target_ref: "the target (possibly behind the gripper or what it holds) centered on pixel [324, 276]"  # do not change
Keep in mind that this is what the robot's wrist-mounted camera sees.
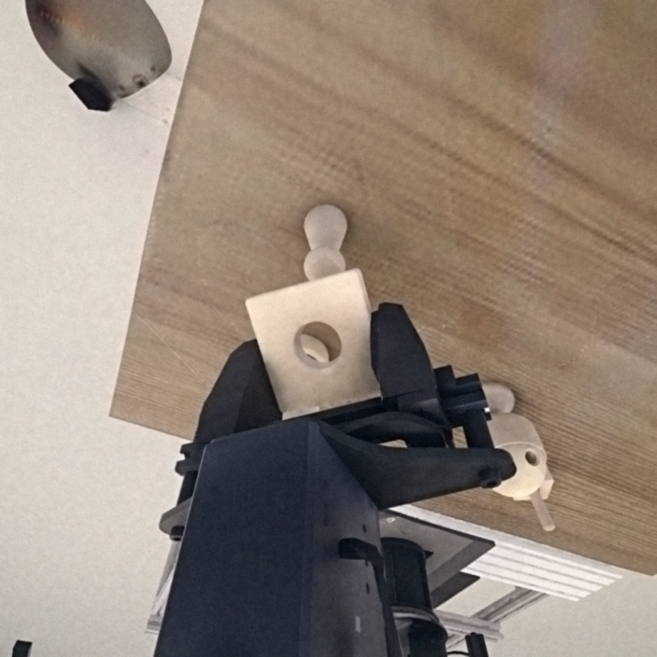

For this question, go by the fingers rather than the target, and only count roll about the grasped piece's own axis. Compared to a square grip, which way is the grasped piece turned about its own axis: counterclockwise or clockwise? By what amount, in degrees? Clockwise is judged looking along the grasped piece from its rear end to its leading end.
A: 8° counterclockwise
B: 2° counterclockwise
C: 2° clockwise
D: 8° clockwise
C

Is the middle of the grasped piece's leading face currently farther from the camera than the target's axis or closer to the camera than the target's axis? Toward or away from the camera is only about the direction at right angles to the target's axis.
farther

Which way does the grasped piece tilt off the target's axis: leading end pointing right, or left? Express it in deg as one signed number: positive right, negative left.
13

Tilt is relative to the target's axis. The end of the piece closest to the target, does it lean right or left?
It leans right.

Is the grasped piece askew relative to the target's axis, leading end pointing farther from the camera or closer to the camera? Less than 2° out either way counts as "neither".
farther

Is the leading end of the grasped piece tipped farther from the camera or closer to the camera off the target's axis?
farther
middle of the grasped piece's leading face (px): (322, 339)
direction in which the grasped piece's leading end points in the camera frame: [0.21, -0.20, 0.96]
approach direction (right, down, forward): [0.00, -0.58, 0.81]

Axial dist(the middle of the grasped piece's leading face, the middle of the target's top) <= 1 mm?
no
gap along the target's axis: 44 mm
